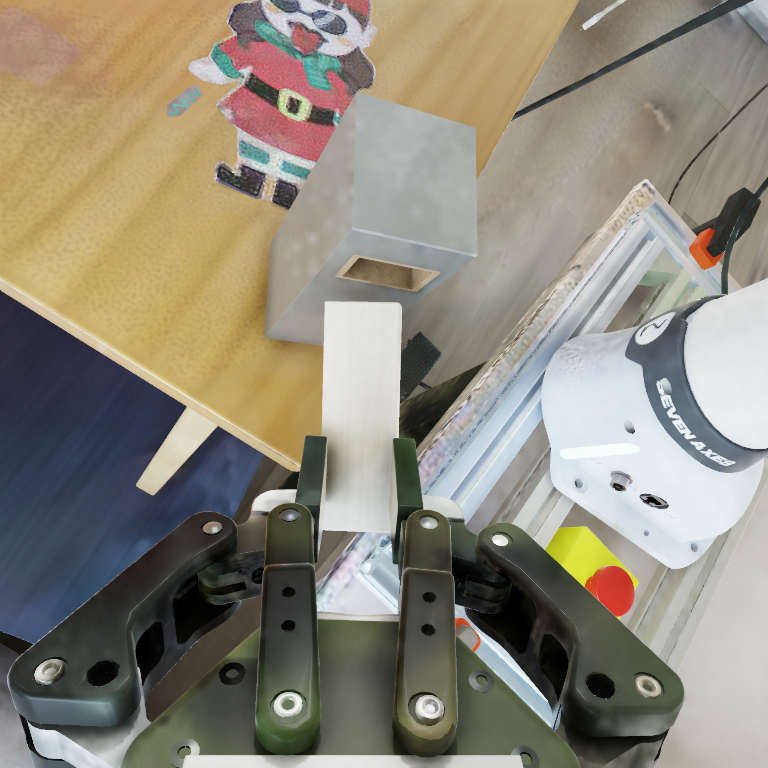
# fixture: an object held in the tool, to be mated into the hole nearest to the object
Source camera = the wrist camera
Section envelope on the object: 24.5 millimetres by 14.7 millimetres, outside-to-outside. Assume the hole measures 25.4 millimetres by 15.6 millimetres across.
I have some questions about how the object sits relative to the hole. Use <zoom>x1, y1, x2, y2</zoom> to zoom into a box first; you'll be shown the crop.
<zoom>120, 220, 570, 670</zoom>
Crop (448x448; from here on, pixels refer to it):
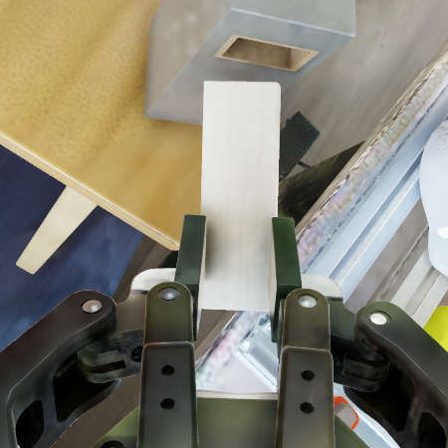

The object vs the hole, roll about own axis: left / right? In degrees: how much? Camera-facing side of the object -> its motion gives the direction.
Left, 27 degrees

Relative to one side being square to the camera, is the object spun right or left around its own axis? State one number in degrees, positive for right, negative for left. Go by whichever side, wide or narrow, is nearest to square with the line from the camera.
-6

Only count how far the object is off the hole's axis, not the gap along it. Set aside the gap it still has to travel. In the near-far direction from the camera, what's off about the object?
It's too far from the camera.

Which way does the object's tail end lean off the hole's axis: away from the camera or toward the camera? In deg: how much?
Away, 16 degrees

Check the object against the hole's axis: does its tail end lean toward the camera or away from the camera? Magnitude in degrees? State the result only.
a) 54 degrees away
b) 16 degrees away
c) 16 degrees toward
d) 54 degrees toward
b

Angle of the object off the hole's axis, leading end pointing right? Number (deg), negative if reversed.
0

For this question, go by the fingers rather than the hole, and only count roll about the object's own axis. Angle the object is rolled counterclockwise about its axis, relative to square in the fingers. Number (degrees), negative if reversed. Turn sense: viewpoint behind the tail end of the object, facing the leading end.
+8
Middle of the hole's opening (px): [266, 54]
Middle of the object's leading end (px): [243, 83]
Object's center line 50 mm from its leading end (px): [239, 232]

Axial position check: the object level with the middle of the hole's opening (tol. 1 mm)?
No
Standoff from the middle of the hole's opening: 7.4 mm
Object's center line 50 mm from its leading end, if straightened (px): [238, 231]
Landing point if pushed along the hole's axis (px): [244, 62]
